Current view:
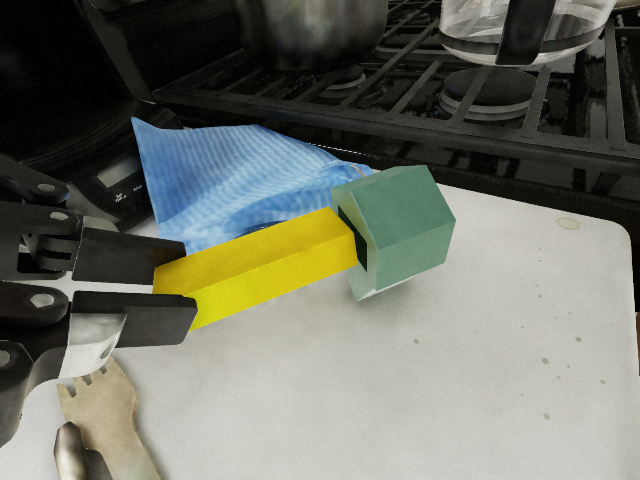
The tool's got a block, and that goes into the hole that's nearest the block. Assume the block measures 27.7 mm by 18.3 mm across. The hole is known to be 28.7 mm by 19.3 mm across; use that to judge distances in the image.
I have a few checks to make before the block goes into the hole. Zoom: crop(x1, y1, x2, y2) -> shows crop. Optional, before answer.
crop(180, 90, 480, 390)
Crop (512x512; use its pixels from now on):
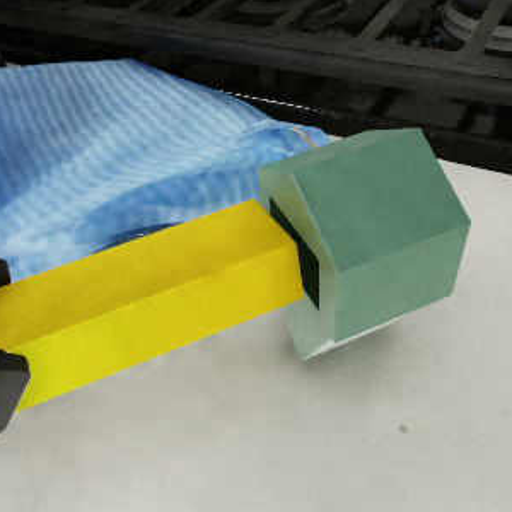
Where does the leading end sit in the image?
[278, 245]
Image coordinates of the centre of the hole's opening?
[293, 251]
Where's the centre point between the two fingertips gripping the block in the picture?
[6, 342]
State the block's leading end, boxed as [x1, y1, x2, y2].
[254, 196, 305, 299]
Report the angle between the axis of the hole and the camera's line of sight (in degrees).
73
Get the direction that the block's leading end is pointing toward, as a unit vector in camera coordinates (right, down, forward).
[0.92, -0.34, 0.20]
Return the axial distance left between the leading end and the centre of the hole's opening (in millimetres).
2
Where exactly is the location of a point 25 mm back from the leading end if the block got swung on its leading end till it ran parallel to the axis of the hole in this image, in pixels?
[193, 277]
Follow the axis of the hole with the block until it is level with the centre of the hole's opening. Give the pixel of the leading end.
[286, 243]
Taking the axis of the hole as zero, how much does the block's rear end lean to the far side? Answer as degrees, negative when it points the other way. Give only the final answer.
0
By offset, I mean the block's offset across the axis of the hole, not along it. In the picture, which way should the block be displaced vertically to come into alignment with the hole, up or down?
Down
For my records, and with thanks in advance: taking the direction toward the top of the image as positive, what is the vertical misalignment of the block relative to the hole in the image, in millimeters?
+3 mm
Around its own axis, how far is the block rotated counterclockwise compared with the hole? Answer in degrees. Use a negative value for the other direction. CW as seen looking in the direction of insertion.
11
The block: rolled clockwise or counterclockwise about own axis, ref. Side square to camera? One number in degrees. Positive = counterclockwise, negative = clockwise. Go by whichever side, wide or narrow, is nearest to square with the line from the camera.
-36
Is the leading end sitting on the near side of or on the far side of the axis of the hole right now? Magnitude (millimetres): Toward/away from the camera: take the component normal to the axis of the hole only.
3 mm to the far side
